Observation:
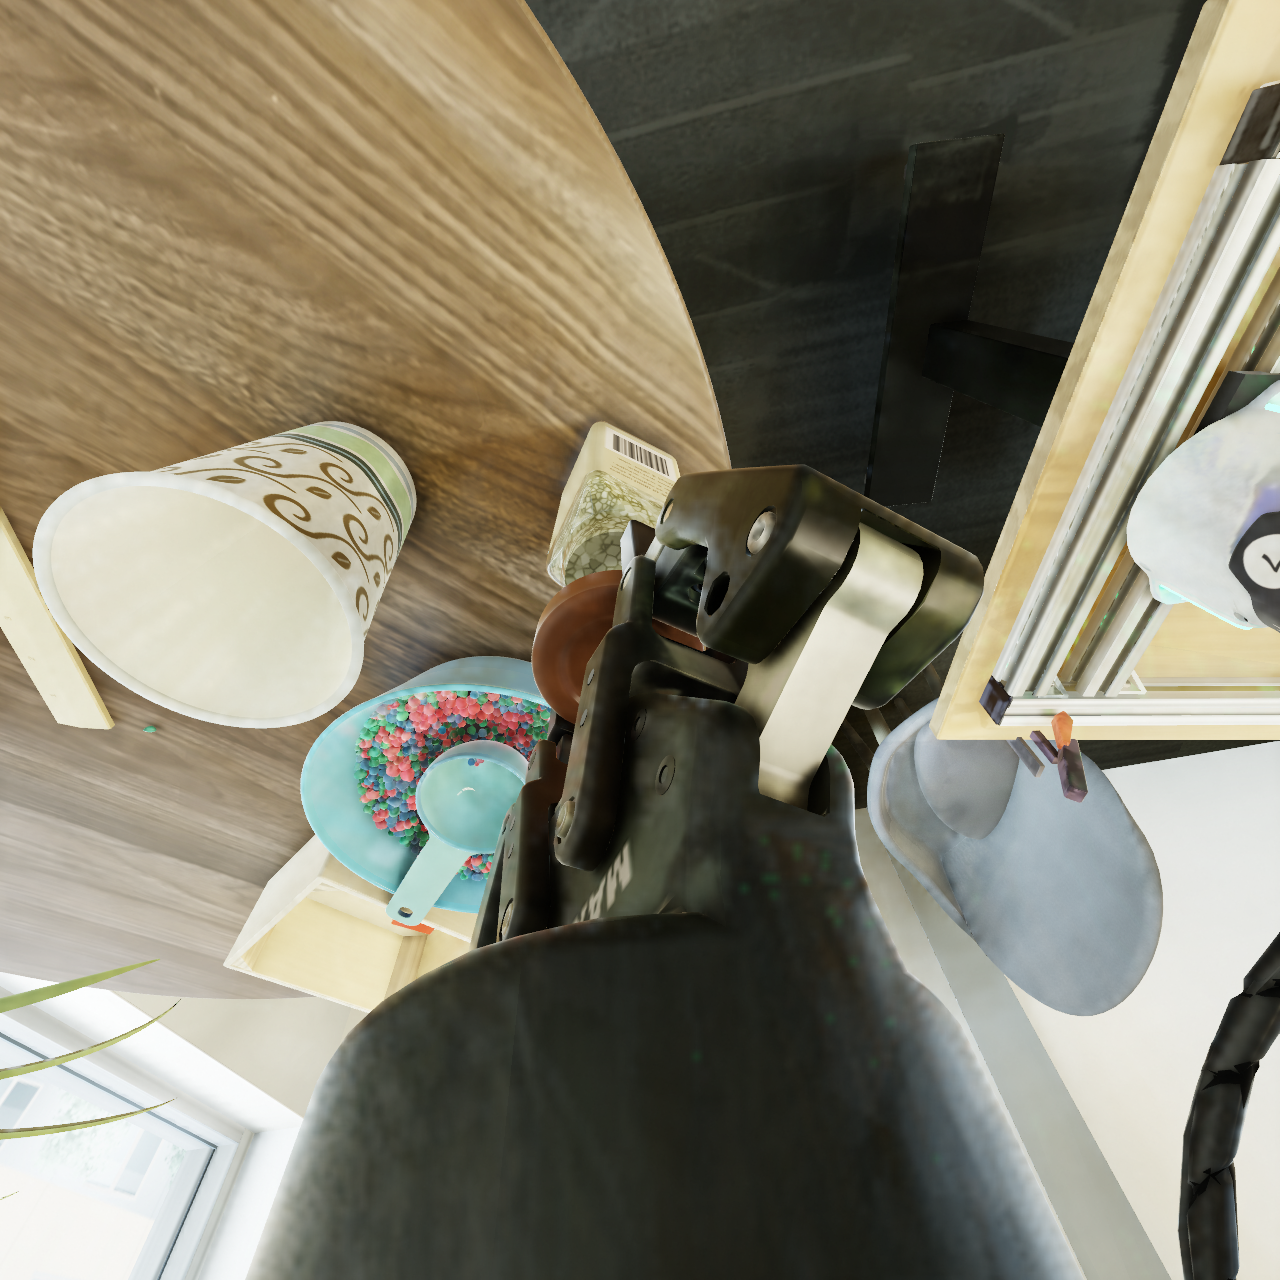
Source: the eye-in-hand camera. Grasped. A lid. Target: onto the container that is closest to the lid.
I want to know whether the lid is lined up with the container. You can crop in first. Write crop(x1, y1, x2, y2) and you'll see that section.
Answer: crop(460, 450, 760, 750)
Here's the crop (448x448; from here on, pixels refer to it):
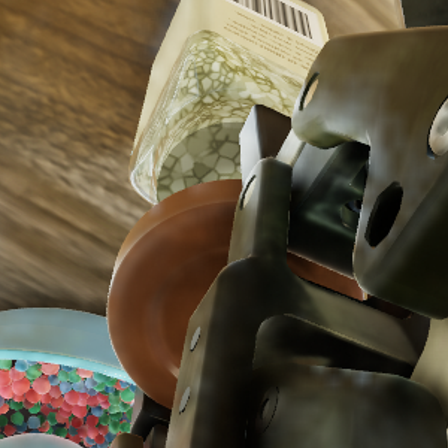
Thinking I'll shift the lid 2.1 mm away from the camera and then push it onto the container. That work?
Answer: No. That move goes the wrong way. Swing the lid's tail end 5° away from the camera, pivoting on its leading end. Move the lid 2.1 mm toward the camera. Then push it straight on.
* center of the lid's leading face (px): [235, 291]
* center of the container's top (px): [236, 199]
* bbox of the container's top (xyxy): [149, 119, 321, 272]
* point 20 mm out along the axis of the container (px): [236, 249]
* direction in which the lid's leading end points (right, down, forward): [-0.06, -0.50, 0.87]
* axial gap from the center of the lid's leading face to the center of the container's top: 31.1 mm
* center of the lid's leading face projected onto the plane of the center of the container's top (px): [235, 208]
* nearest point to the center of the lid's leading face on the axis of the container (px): [236, 282]
